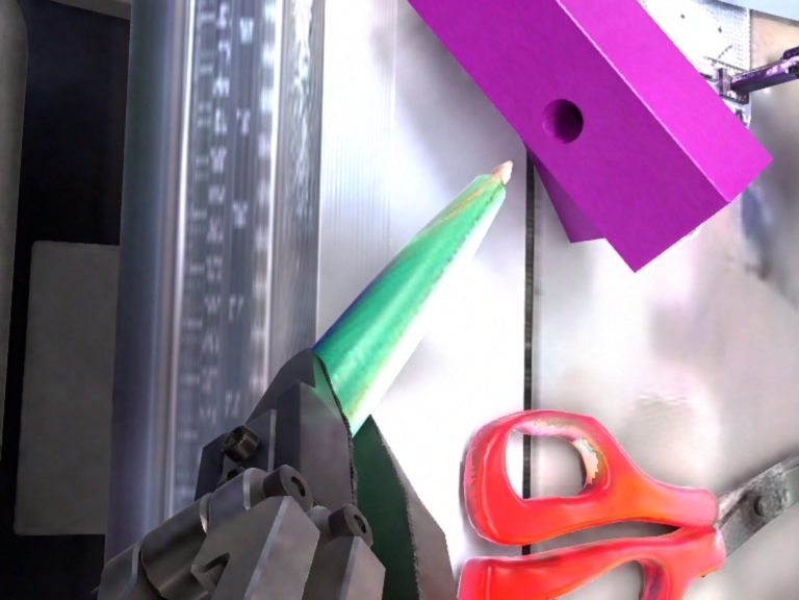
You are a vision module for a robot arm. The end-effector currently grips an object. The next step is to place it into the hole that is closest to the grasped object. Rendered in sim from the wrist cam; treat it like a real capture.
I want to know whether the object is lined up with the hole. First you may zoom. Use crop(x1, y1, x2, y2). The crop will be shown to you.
crop(440, 80, 680, 320)
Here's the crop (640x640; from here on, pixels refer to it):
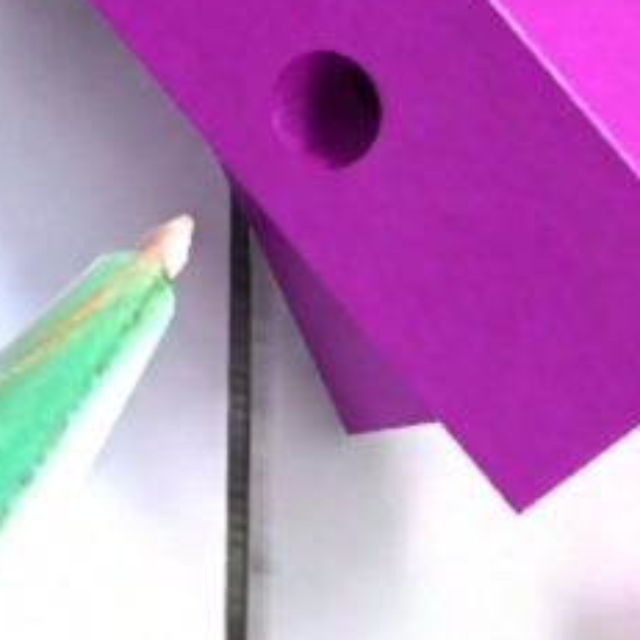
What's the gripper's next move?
Swing the object's back end 18° up in the image and 17° closer to the camera, pivoting on its leading end. Shift the object 3 mm up in the image and 1 mm farther from the camera. Then slide it straight in.
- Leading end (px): (187, 220)
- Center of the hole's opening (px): (325, 110)
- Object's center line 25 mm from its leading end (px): (37, 414)
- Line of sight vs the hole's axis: 28°
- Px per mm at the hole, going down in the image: 10.4
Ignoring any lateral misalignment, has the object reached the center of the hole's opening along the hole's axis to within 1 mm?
No
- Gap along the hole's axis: 33 mm
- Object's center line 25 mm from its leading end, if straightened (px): (38, 305)
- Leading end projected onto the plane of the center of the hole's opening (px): (348, 128)
